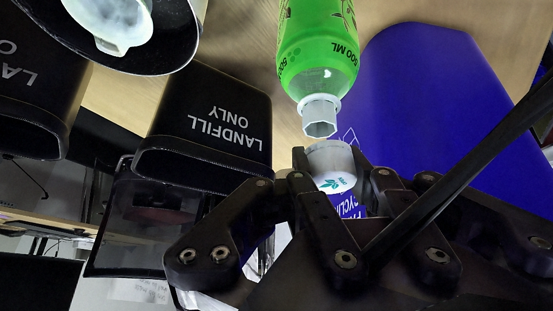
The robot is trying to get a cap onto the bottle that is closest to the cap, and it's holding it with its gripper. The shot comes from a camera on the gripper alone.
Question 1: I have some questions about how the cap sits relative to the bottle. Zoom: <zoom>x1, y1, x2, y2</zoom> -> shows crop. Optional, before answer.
<zoom>240, 70, 390, 220</zoom>
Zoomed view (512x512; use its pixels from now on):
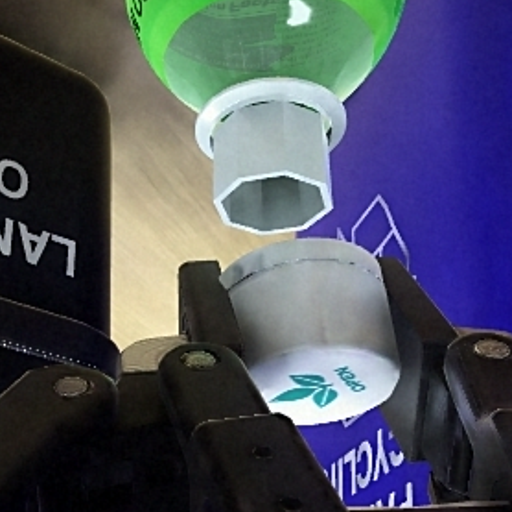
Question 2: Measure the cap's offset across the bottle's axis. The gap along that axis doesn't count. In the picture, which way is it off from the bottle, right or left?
right
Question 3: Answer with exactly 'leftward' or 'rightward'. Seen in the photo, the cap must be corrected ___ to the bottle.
leftward
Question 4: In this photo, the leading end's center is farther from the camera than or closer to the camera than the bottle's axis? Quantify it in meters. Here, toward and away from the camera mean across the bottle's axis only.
closer, 0.013 m
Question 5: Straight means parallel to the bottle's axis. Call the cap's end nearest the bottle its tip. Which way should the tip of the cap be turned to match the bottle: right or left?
Right
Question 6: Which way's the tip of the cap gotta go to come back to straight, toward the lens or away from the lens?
Toward
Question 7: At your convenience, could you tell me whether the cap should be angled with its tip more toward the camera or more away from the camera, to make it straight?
Toward
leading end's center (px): (295, 285)
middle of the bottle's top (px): (273, 205)
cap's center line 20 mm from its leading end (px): (312, 386)
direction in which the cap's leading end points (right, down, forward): [-0.03, -0.84, 0.54]
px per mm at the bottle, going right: 4.9
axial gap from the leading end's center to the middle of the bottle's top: 0.025 m
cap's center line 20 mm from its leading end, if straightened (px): (301, 391)
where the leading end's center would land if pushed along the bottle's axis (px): (289, 167)
